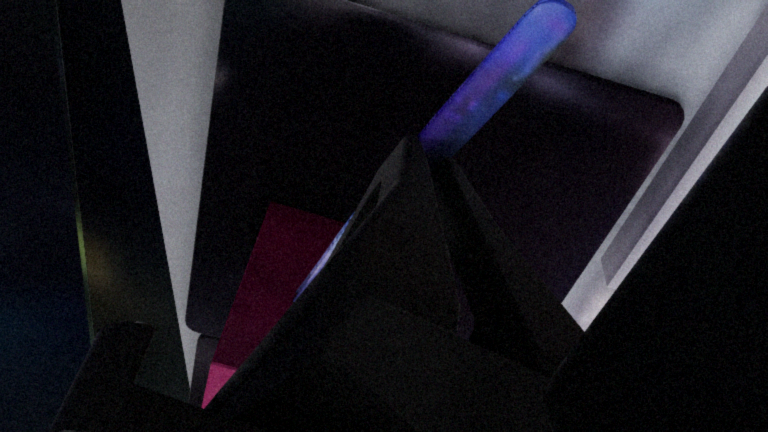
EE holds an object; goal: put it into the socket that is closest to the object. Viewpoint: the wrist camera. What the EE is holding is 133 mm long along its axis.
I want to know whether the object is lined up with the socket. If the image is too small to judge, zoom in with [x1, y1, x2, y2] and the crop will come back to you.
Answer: [240, 200, 380, 340]
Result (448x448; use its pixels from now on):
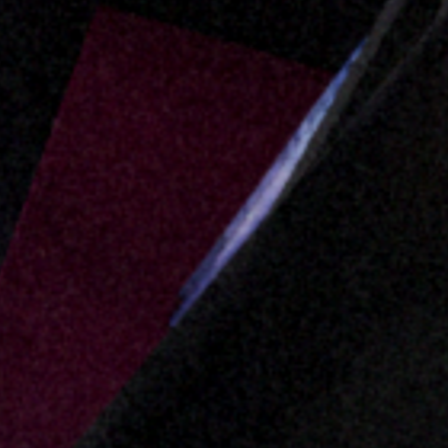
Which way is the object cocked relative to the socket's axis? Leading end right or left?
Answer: left
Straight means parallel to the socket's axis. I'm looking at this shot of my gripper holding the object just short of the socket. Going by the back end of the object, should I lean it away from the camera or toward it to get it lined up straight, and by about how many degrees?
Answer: Away from the camera, 9°
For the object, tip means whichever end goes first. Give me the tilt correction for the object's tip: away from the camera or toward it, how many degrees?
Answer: Toward the camera, 9°
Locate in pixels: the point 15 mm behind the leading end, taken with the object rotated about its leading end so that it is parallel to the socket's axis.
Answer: [208, 212]
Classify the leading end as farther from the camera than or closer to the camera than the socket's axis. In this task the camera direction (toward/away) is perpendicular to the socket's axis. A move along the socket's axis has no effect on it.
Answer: closer
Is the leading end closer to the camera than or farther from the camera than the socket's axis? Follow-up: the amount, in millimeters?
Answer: 2.3 mm closer
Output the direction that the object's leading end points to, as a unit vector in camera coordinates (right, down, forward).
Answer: [-0.49, 0.51, 0.71]
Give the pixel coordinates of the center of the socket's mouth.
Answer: [200, 314]
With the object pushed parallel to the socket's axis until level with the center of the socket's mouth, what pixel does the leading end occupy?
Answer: [172, 323]
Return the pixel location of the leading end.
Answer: [177, 308]
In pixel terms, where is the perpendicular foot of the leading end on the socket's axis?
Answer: [205, 300]
